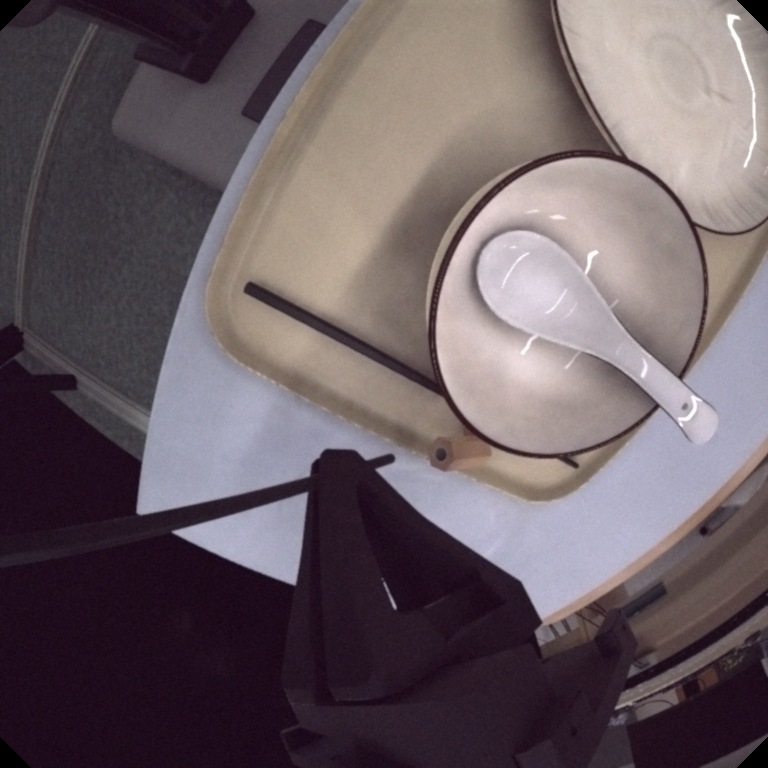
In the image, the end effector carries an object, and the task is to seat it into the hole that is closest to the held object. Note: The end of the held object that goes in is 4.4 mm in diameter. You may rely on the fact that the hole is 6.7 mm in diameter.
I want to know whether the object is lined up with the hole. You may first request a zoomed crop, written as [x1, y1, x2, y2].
[350, 410, 460, 520]
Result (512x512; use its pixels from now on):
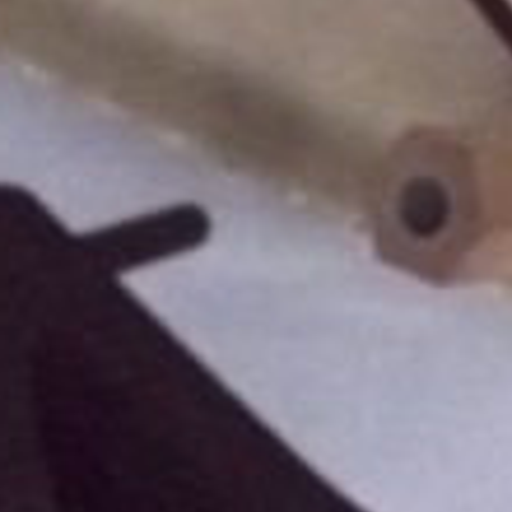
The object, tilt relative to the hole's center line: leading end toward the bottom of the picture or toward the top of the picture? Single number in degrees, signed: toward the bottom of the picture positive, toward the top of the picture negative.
-9
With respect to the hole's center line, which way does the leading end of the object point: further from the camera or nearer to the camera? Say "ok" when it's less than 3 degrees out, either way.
further
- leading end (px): (196, 223)
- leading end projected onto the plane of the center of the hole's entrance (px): (423, 206)
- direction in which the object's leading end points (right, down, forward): [0.60, -0.03, 0.80]
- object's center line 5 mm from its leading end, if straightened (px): (155, 225)
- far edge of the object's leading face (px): (177, 224)
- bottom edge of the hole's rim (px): (425, 239)
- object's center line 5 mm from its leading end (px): (162, 234)
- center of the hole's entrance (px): (423, 206)
